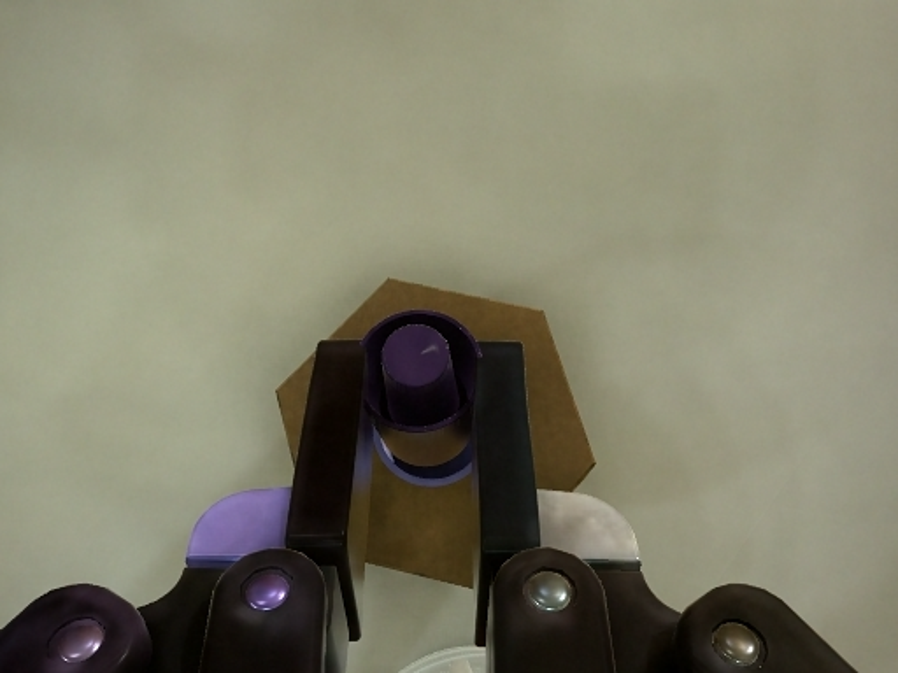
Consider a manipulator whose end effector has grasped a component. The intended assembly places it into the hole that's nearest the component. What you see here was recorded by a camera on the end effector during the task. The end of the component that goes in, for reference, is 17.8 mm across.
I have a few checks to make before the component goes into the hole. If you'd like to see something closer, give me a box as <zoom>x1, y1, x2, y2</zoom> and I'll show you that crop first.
<zoom>310, 320, 580, 590</zoom>
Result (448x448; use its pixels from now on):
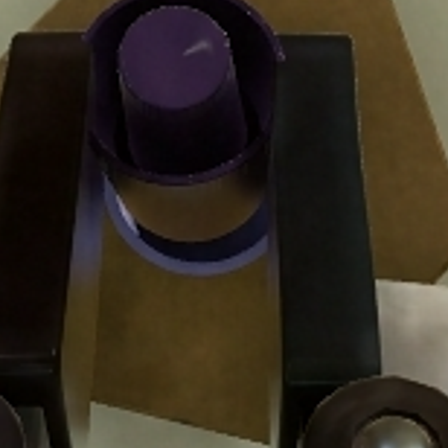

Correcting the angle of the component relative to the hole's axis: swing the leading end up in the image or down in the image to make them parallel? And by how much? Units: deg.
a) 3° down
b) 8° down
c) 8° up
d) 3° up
c

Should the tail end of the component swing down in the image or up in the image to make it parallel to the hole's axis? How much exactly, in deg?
down, 8°

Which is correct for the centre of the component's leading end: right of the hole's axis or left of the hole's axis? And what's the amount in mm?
right, 0.1 mm
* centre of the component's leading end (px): x=192, y=165
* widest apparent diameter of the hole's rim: 176 px
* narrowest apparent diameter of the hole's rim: 172 px
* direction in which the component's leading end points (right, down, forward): [0.03, 0.40, 0.92]
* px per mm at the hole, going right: 9.2
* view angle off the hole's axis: 11°

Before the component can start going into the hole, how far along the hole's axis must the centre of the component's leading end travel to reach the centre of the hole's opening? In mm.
Can't tell exactly from nearly end-on: probably 11 to 28 mm. A side view would help.
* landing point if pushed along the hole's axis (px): x=202, y=190
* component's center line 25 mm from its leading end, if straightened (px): x=170, y=109
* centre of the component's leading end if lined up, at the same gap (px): x=192, y=148
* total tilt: 8°
